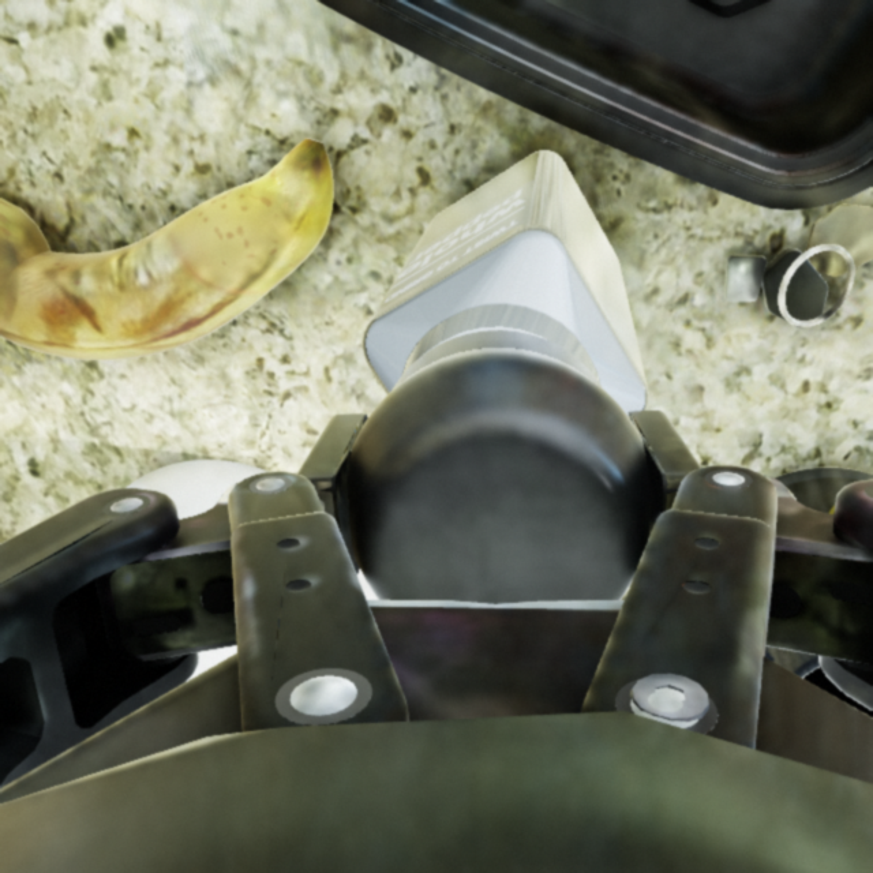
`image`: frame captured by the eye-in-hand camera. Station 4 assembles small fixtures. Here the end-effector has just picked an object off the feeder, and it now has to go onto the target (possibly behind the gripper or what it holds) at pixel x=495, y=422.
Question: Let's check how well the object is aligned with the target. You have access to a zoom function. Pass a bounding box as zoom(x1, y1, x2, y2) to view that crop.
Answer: zoom(260, 180, 730, 650)
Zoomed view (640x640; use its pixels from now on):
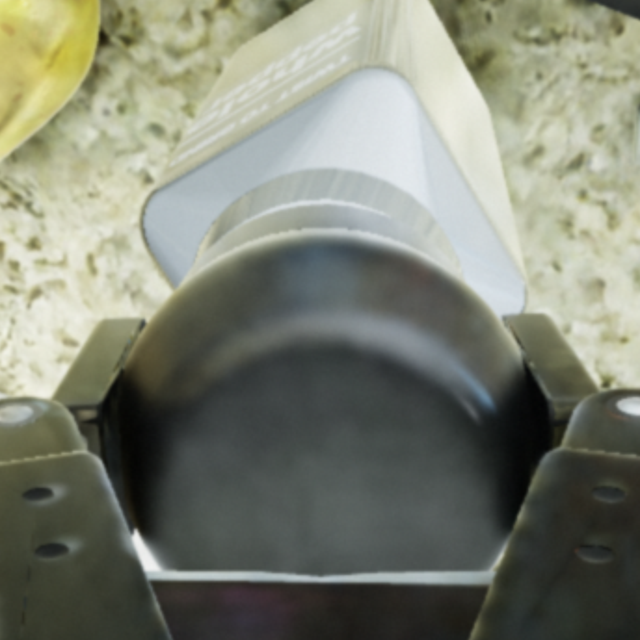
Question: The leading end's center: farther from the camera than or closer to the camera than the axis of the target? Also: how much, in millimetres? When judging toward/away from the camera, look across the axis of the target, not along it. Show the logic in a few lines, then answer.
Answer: Leading end at (321, 357), target at (321, 329)
Gap along the axis ≈ 5.7 mm
Pushed straight on, it lands at (324, 340)
Its miss has a component of 9.7 px farther from the camera
Scale that way ≈ 5.83 px/mm
Offset = 9.7 / 5.83 = 1.7 mm
Answer: farther, 1.7 mm
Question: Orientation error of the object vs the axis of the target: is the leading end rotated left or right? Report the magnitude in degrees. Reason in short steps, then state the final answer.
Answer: Leading end at (321, 357)
30 mm back along its center line: (323, 451)
If it were straight, that would be at (305, 470)
The difference has a component of 15.0 px right
At about 8.1 px/mm, that's 15.0 / 8.1 = 1.9 mm
Its tail end leans asin(1.9 / 30) = 4° that way, so its leading end points left
Answer: left, 4°
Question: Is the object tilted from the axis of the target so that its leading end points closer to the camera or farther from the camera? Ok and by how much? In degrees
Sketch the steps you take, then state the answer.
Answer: Leading end at (321, 357)
30 mm back along its center line: (323, 451)
If it were straight, that would be at (305, 470)
The difference has a component of 20.6 px closer to the camera
At about 6.73 px/mm, that's 20.6 / 6.73 = 3.1 mm
Its tail end leans asin(3.1 / 30) = 6° that way, so its leading end points farther from the camera
Answer: farther, 6°
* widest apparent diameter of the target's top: 279 px
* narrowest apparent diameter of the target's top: 246 px
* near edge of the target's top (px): (340, 198)
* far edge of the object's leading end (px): (301, 495)
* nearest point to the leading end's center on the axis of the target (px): (318, 346)
